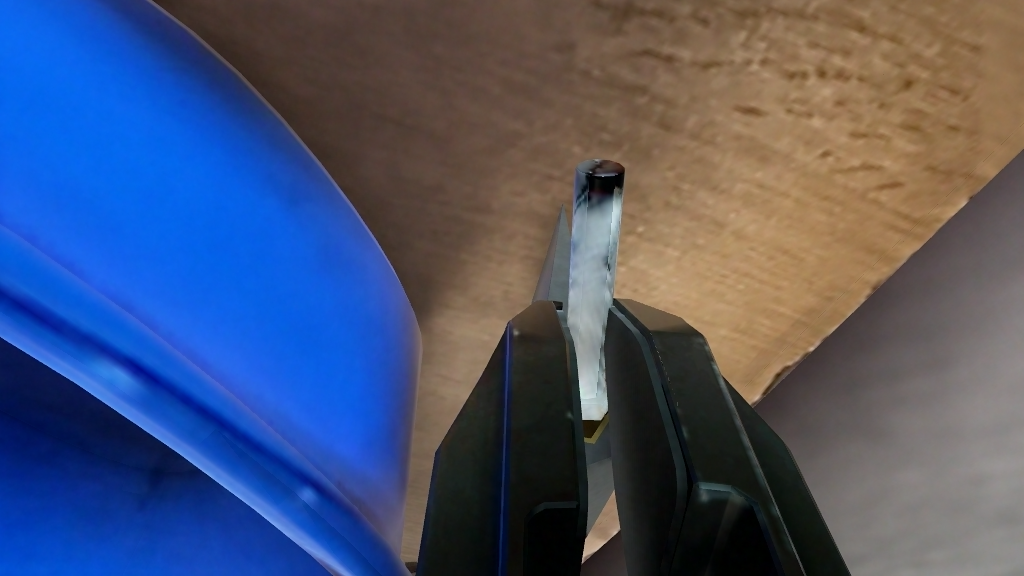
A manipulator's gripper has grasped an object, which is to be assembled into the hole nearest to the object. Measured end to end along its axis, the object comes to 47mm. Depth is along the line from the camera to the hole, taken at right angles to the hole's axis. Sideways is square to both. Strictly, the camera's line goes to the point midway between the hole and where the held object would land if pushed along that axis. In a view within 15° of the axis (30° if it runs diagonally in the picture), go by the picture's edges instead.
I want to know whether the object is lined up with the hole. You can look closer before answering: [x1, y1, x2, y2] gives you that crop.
[440, 190, 740, 490]
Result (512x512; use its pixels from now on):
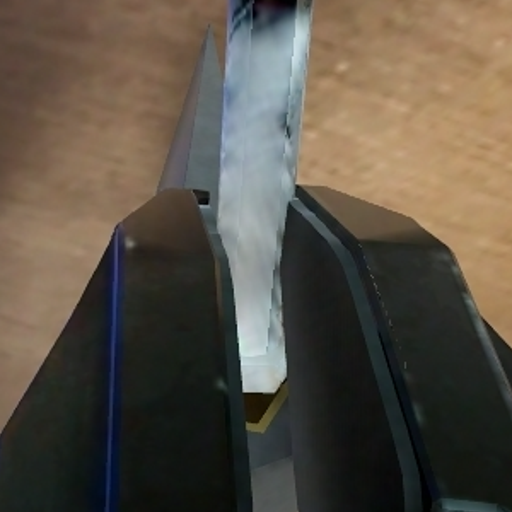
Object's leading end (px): [244, 362]
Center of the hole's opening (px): [221, 366]
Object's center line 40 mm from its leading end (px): [268, 29]
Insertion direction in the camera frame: [-0.21, 0.74, 0.64]
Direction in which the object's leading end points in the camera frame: [0.00, 0.86, 0.52]
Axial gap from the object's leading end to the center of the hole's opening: 1.8 mm
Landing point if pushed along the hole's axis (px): [239, 372]
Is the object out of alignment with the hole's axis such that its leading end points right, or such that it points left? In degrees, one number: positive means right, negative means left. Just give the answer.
14.8
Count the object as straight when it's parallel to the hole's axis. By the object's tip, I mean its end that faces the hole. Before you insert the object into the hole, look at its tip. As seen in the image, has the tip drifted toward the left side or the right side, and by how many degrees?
The right side, 14.8 degrees
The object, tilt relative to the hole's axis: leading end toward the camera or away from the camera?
Toward
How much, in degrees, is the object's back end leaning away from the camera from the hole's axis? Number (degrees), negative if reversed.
4.2
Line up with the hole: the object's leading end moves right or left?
Left
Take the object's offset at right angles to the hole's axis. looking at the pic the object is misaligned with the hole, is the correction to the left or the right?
to the left
